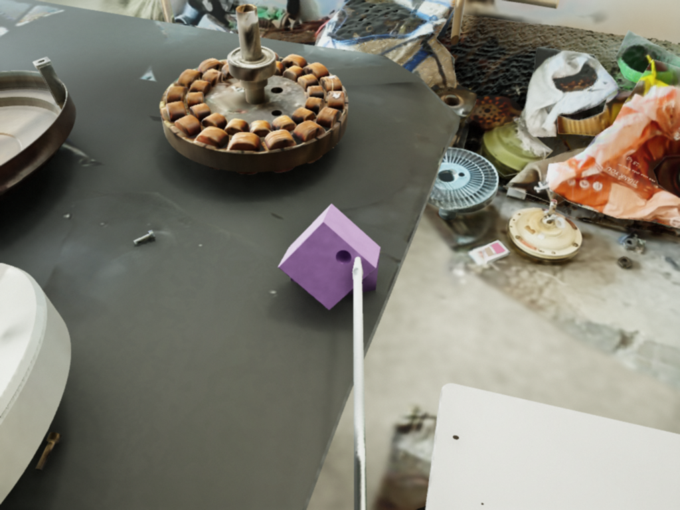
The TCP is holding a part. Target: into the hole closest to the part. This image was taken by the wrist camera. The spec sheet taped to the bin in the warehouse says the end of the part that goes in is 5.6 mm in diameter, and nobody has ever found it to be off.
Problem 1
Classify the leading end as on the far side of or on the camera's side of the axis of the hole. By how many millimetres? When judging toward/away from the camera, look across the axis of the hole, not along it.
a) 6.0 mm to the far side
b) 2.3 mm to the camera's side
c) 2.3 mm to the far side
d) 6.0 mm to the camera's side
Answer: b
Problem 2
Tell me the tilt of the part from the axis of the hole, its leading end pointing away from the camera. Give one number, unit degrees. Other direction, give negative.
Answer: -10
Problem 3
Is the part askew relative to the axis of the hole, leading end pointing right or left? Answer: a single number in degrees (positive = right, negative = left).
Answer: -11
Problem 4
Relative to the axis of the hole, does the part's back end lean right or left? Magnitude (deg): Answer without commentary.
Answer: 11 degrees right
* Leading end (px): (357, 258)
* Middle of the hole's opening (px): (343, 257)
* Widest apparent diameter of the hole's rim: 16 px
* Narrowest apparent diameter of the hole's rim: 14 px
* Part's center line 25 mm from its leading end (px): (358, 289)
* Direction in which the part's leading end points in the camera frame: [0.02, -0.61, 0.79]
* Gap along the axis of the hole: 1.2 mm
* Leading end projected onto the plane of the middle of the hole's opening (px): (358, 257)
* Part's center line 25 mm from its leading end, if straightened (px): (351, 280)
